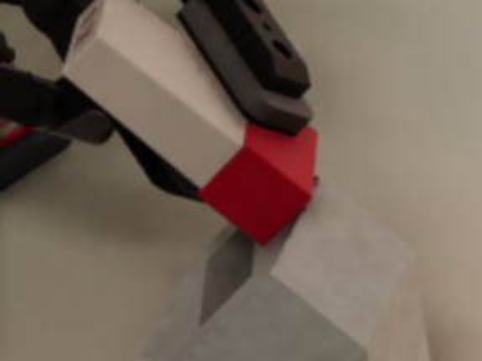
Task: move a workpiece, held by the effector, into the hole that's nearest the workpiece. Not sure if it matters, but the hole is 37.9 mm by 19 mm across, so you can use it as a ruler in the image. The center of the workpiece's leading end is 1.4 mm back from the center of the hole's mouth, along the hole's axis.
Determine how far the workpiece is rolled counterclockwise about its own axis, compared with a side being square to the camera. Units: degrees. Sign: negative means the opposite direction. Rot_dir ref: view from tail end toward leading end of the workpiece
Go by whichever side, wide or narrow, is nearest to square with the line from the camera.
-22
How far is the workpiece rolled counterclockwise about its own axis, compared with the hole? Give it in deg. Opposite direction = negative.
-2
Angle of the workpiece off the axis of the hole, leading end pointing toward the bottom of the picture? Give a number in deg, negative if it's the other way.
-1
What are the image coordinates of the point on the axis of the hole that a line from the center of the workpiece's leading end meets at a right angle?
(224, 263)
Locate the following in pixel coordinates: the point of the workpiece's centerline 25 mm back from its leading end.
(212, 126)
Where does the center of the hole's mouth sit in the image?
(228, 267)
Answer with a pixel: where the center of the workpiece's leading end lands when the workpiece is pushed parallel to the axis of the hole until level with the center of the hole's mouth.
(296, 193)
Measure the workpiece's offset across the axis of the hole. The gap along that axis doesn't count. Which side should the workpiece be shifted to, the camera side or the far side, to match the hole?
The far side, 5.2 mm.
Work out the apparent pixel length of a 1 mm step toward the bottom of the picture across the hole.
4.2
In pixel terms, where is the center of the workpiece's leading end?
(291, 189)
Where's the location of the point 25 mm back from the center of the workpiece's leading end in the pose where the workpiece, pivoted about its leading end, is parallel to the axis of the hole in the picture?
(213, 125)
